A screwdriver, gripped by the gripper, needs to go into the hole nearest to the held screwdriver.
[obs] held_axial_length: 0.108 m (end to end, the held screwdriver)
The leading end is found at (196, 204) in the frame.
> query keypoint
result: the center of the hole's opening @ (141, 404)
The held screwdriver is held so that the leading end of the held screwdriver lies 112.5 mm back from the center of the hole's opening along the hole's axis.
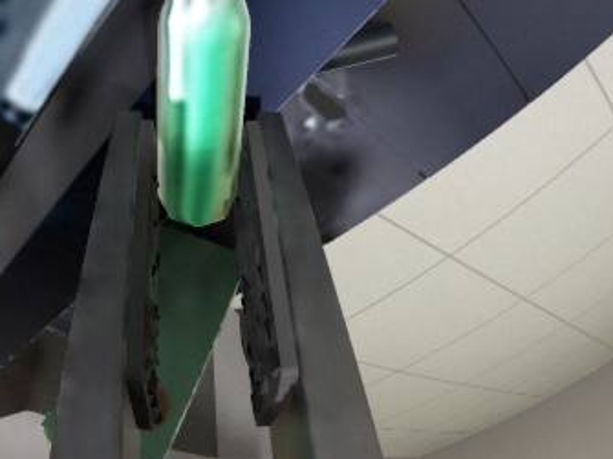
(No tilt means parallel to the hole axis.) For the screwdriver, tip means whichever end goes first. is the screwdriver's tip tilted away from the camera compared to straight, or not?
no
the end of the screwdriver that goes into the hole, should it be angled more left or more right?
left
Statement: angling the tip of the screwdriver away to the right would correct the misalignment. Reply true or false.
false
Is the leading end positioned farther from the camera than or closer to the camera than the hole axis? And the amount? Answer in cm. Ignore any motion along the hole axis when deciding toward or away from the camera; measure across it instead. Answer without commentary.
Farther, 0.05 cm
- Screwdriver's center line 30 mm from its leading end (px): (202, 59)
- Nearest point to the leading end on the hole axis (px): (164, 201)
